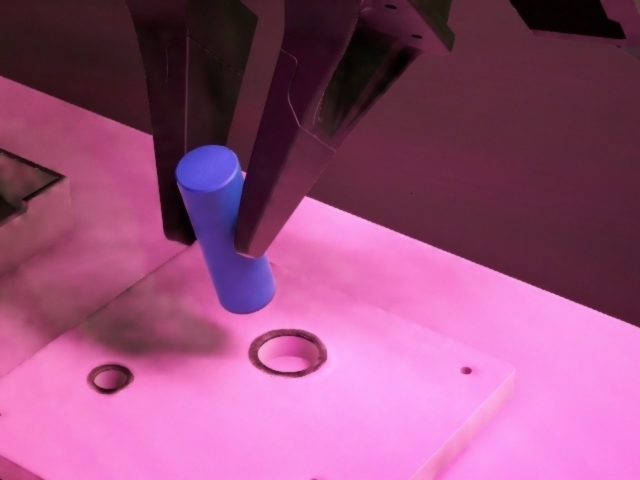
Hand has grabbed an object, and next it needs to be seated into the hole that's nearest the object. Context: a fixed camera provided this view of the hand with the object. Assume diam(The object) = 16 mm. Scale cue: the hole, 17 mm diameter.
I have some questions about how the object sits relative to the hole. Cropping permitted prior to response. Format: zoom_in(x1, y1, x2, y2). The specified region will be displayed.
zoom_in(30, 20, 420, 410)
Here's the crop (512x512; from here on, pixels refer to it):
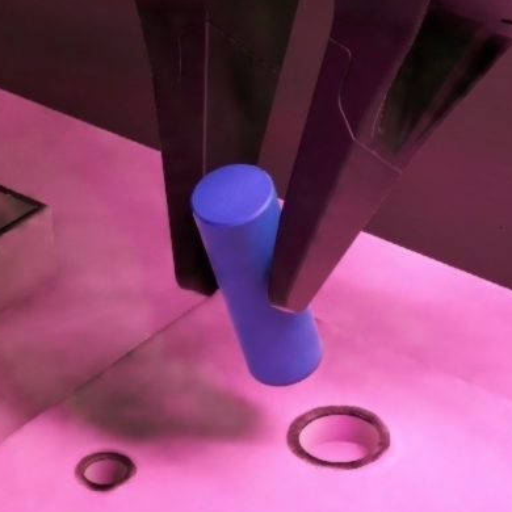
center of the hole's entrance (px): [339, 436]
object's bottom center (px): [285, 357]
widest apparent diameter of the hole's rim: 81 px
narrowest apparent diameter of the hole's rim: 50 px
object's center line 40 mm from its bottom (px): [242, 227]
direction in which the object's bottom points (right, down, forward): [0.17, 0.65, 0.74]
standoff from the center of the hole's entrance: 20.8 mm
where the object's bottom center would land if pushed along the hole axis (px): [286, 436]
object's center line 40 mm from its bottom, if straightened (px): [283, 190]
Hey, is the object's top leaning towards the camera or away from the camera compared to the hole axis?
towards
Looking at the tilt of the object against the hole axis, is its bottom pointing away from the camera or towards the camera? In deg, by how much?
away, 15°
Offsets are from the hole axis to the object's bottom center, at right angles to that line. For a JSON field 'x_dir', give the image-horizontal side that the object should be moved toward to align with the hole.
right
